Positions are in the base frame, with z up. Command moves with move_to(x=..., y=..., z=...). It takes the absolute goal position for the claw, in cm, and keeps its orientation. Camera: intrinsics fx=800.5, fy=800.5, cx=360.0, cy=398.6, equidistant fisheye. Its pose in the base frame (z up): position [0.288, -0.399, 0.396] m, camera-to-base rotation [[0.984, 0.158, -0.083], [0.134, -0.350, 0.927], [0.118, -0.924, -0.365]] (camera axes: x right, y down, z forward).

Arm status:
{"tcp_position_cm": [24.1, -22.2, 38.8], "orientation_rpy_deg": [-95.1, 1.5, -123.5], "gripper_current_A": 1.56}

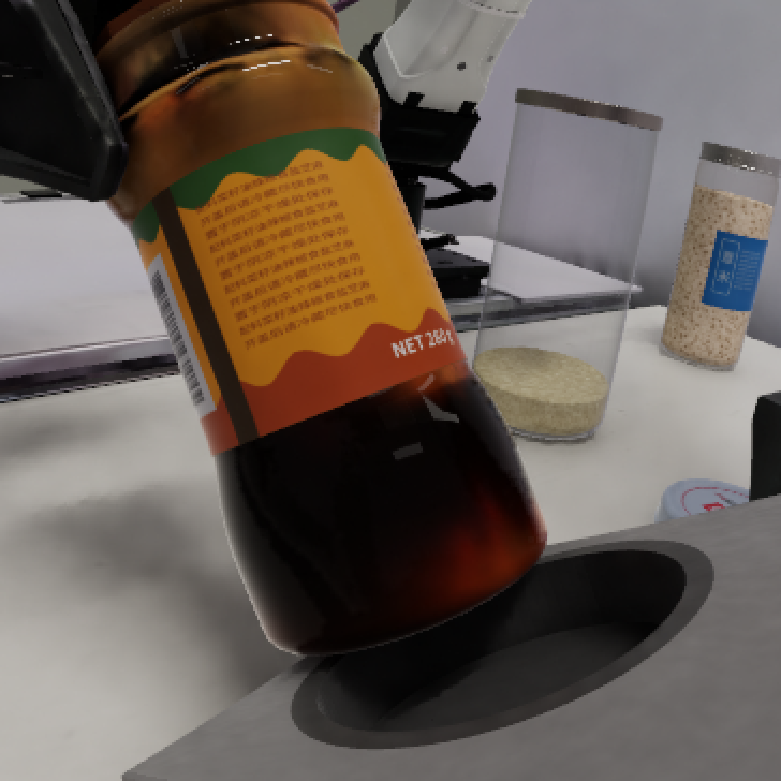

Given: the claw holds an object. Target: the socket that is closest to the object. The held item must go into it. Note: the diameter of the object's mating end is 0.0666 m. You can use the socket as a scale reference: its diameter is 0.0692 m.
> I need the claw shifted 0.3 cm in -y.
move_to(x=24.1, y=-22.5, z=38.8)
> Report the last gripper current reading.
1.56 A
